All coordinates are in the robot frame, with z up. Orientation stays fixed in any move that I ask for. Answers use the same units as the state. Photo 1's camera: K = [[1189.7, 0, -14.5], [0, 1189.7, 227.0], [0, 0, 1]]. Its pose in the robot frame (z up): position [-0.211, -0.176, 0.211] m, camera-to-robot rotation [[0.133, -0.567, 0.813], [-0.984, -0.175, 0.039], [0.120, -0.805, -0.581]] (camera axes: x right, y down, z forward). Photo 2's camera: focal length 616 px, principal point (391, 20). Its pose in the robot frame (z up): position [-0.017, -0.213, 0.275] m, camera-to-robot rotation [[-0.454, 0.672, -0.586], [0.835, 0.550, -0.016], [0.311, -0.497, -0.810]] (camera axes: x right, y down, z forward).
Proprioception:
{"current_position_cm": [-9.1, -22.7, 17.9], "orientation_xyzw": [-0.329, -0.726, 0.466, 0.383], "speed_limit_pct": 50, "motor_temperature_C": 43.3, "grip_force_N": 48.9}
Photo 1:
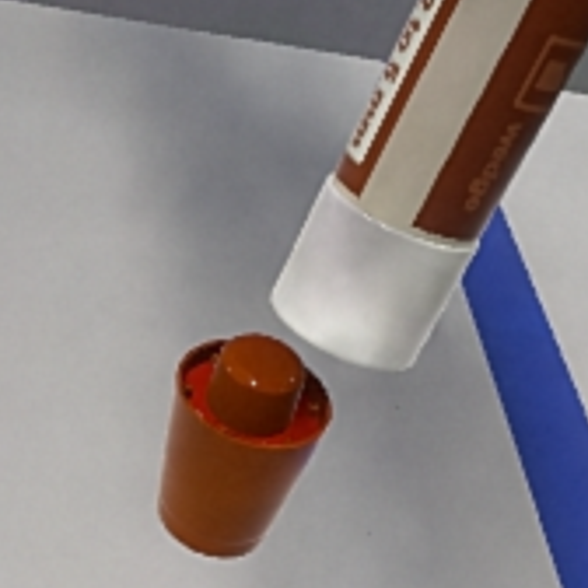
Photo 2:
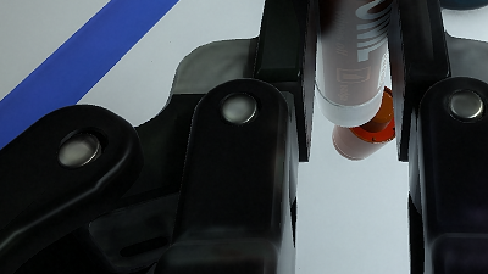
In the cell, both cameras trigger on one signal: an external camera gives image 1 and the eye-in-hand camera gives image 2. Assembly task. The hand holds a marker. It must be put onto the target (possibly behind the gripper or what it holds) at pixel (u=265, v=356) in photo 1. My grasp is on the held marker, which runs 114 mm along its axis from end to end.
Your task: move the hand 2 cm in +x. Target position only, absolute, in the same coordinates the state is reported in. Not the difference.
[-7.1, -22.7, 17.9]
